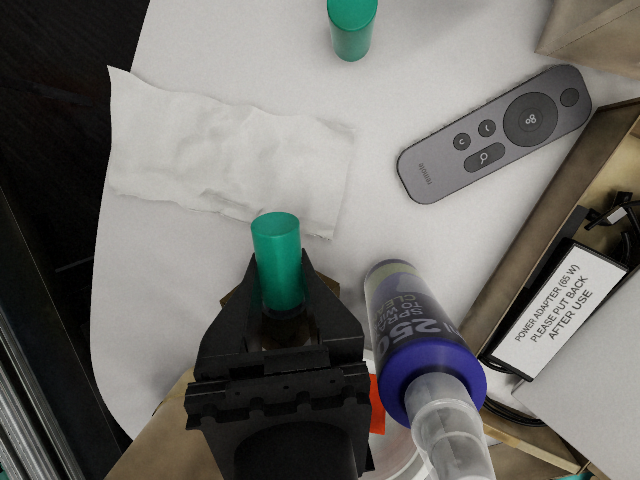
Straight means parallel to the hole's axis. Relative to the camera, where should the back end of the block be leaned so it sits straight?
Toward the camera
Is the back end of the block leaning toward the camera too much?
No
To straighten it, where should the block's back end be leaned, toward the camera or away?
It should be leaned toward the camera.
